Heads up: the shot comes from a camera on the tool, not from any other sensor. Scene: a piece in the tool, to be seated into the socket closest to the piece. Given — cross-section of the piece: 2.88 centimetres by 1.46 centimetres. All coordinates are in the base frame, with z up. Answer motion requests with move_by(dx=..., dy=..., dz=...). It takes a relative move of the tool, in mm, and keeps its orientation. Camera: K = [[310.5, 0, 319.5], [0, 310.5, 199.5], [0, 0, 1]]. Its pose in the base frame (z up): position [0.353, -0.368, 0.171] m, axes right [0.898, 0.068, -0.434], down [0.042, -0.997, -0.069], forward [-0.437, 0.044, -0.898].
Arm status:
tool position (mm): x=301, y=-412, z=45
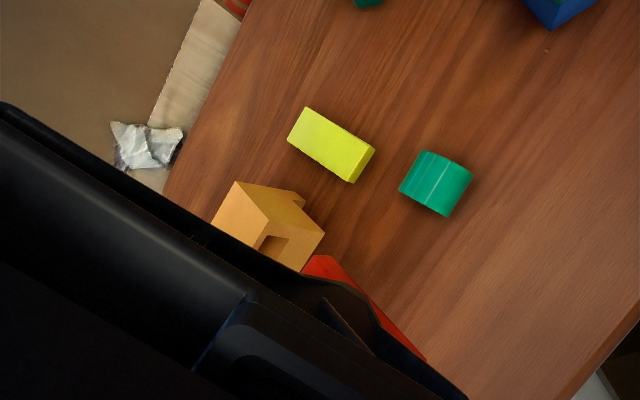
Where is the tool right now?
x=301, y=-412, z=45
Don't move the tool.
move_by(dx=0, dy=0, dz=0)
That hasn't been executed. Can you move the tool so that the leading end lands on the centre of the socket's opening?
move_by(dx=-32, dy=3, dz=-10)
